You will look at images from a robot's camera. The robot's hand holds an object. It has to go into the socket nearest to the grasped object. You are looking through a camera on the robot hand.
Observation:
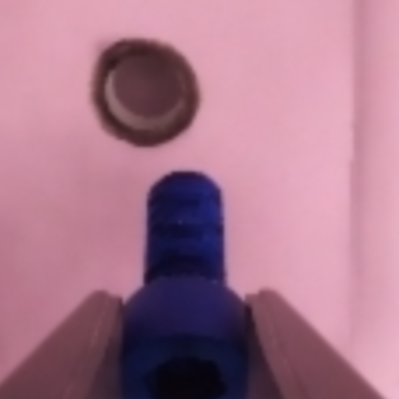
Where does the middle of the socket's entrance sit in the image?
(143, 93)
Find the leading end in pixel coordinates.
(185, 198)
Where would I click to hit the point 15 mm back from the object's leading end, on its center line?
(184, 289)
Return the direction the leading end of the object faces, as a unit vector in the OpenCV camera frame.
[-0.05, -0.64, 0.77]
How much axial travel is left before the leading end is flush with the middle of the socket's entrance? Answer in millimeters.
Can't tell exactly when looking along the axis: roughly 6 to 20 mm. A look from the side would settle it.
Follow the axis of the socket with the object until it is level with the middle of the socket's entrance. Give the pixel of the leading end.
(187, 177)
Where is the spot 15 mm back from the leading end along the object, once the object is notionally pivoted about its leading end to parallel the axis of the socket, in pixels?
(181, 234)
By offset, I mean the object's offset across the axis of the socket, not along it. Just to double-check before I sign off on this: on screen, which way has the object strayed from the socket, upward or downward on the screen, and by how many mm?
Downward, 10 mm
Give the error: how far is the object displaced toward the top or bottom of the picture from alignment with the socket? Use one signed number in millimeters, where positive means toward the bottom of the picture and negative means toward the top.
+10 mm
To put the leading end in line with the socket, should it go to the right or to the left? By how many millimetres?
5 mm left
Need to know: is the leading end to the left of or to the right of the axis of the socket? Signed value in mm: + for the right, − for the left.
5
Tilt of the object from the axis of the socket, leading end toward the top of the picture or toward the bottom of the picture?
up
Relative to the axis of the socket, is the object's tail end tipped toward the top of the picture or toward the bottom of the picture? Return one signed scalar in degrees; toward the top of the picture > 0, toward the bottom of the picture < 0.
-22.8
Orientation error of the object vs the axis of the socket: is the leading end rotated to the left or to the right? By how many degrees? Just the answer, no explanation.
0.7° left
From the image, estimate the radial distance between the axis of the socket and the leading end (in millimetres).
11
